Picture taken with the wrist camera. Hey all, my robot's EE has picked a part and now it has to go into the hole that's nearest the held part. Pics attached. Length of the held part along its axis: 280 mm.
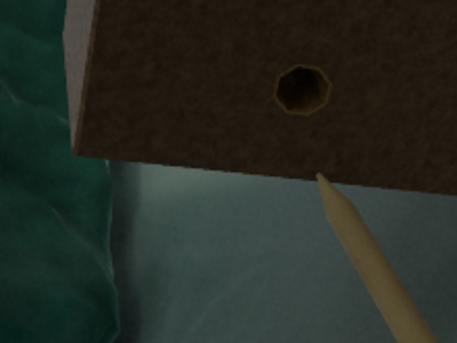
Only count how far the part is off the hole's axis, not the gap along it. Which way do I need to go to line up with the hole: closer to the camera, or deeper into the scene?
Deeper into the scene.
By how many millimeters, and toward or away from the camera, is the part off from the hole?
3.0 mm toward the camera.
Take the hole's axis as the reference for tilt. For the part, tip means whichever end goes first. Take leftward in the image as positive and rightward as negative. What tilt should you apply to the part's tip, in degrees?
-6°
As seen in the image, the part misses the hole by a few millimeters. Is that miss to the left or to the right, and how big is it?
To the left, 2.1 mm
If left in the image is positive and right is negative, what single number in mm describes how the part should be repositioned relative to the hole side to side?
-2.1 mm
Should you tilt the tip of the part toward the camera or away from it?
toward
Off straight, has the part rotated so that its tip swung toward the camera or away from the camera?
Away from the camera
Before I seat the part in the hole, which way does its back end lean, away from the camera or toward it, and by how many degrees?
Toward the camera, by 2 degrees.
